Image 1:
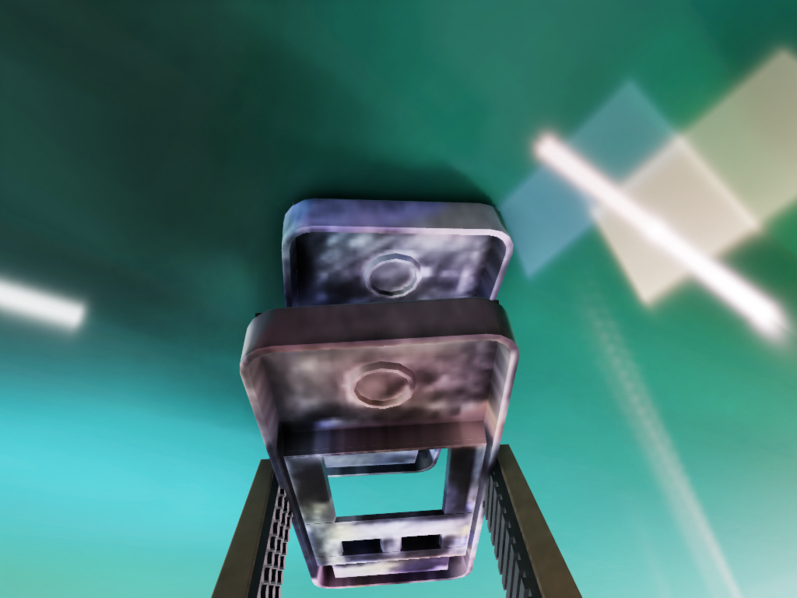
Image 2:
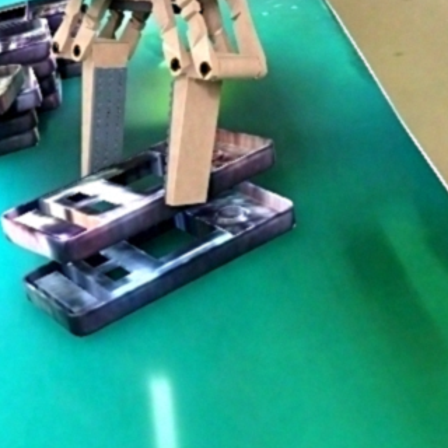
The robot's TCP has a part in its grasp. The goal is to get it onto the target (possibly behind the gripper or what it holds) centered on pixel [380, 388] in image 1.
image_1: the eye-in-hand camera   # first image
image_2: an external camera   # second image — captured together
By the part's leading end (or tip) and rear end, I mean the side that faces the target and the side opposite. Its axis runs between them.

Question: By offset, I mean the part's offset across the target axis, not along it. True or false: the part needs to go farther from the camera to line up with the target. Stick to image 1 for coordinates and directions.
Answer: False

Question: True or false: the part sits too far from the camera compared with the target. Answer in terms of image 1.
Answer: True

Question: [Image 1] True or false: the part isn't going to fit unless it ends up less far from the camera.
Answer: True

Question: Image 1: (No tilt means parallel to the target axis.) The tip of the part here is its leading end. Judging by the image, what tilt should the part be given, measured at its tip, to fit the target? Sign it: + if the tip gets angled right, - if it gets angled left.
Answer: -2.2°

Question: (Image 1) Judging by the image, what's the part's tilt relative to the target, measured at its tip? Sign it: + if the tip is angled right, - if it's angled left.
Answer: 2.2°

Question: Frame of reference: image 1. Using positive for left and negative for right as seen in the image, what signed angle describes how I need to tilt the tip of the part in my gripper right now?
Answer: 2.2°

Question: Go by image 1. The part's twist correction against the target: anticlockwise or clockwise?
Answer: The twist correction is clockwise.

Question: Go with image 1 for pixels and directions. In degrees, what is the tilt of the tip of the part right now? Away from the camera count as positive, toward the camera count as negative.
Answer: +4.5°

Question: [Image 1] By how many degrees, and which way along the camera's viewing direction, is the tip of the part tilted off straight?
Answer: 4.5° away from the camera
